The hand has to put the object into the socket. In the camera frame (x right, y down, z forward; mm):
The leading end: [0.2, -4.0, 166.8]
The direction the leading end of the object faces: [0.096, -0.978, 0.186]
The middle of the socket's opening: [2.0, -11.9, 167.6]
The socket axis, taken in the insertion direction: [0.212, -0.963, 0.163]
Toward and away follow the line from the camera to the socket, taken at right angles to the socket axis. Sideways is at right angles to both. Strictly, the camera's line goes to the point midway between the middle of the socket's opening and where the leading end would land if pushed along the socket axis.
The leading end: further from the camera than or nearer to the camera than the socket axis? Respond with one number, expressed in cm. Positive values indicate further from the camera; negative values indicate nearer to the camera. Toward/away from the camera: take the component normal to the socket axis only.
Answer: 0.1
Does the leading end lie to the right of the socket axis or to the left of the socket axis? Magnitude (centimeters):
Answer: 0.0 cm
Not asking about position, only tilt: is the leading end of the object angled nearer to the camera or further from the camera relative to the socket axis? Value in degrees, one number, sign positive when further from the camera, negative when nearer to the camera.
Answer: 1.4
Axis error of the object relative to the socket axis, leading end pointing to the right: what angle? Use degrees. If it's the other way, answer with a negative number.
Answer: -6.7
